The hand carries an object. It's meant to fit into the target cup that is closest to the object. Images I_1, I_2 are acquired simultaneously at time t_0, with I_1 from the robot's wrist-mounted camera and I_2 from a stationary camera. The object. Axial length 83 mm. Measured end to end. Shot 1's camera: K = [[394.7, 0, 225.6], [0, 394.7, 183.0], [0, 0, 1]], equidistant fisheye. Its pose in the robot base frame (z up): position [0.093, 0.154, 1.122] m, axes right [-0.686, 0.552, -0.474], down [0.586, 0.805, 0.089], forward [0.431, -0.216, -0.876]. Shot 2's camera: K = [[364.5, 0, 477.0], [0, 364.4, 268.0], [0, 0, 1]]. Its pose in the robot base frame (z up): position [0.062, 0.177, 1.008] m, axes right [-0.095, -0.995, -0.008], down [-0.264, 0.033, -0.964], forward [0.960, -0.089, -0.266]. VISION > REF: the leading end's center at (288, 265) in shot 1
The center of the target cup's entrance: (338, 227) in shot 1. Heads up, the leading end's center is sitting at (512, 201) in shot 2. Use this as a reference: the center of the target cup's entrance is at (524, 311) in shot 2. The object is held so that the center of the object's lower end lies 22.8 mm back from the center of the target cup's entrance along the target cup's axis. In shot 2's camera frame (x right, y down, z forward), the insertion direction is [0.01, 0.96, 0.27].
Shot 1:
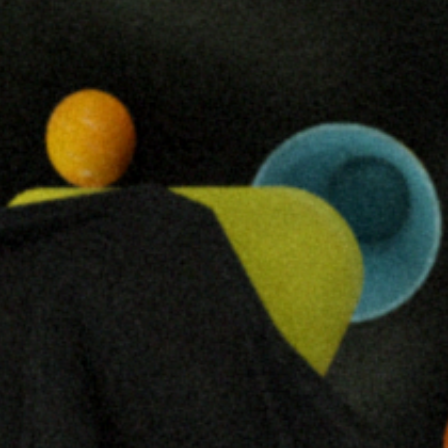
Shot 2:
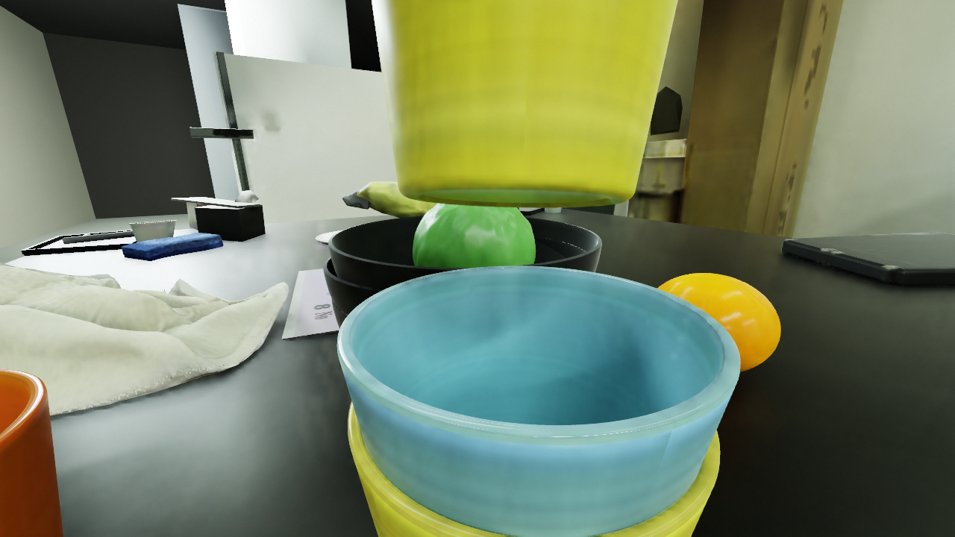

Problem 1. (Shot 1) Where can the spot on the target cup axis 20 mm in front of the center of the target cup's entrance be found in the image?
(325, 239)

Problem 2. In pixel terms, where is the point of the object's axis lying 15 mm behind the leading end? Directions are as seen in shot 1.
(265, 280)

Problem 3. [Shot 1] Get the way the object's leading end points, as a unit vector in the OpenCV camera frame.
[0.60, -0.14, 0.79]

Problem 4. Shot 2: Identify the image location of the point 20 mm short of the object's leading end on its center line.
(515, 116)

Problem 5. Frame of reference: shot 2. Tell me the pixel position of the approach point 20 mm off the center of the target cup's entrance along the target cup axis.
(527, 221)

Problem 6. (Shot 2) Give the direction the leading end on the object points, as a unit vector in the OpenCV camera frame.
[-0.03, 0.99, 0.11]

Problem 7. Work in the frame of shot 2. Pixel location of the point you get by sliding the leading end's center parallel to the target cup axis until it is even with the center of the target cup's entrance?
(511, 289)

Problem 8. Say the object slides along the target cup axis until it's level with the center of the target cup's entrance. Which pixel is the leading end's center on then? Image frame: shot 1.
(307, 249)

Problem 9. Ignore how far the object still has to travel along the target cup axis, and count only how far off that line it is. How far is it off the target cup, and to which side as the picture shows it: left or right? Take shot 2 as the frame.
3.4 mm to the left

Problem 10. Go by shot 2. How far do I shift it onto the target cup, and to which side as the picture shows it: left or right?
3.4 mm to the right

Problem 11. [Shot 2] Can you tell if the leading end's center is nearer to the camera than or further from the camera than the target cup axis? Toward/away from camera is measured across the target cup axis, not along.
further

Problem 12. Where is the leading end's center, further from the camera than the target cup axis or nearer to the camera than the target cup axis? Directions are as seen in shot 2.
further

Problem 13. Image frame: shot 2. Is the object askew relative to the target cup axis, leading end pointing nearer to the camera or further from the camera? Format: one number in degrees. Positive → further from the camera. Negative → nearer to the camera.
-9

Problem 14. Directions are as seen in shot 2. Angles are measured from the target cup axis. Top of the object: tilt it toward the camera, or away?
Toward

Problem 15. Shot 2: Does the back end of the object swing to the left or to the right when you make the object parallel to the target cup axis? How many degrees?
left, 1°
